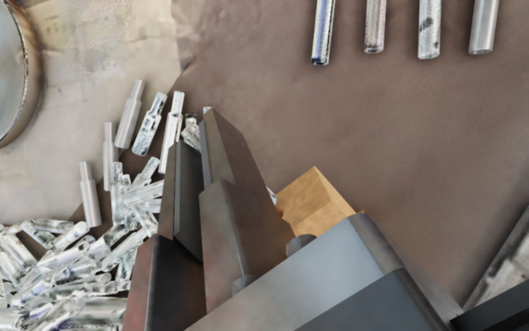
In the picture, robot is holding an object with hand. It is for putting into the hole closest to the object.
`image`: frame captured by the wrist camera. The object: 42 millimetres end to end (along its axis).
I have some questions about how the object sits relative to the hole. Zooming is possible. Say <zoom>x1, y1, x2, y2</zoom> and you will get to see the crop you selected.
<zoom>210, 170, 310, 270</zoom>
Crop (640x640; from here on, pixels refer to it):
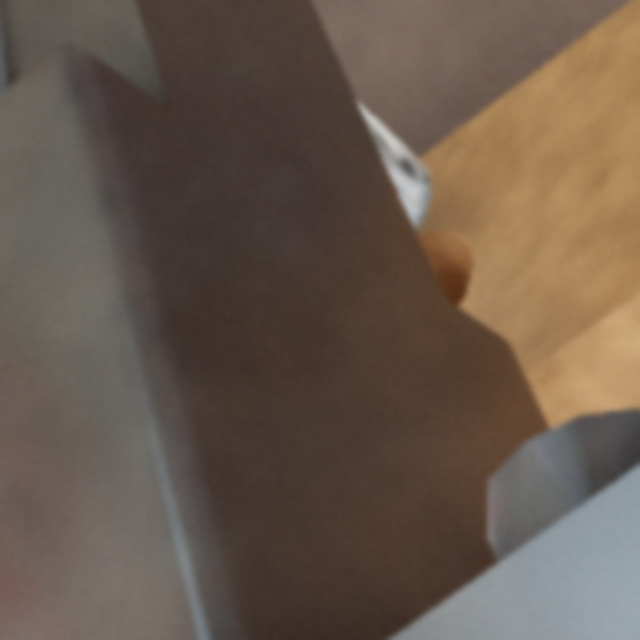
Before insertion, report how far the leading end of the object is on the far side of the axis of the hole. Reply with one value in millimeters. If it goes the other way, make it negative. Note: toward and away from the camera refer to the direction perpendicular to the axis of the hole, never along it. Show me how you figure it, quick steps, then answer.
Leading end at (380, 227), hole at (405, 299)
Gap along the axis ≈ 1.2 mm
Pushed straight in, it lands at (393, 239)
Its miss has a component of 49.4 px away from the camera
Scale that way ≈ 8.99 px/mm
Offset = 49.4 / 8.99 = 5.5 mm
So: 5.5
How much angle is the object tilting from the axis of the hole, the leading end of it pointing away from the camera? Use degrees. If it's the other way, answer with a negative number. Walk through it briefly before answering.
If it were straight, the object would be seen about 60° from end-on
It's seen about 66° from end-on
Its back end leans 66 - 60 = 6° away from the camera, so its leading end points towards the camera
So: -6
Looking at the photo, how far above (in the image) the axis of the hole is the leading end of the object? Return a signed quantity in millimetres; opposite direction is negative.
2.1
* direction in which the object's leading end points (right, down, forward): [0.67, 0.67, 0.31]
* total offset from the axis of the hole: 5.9 mm
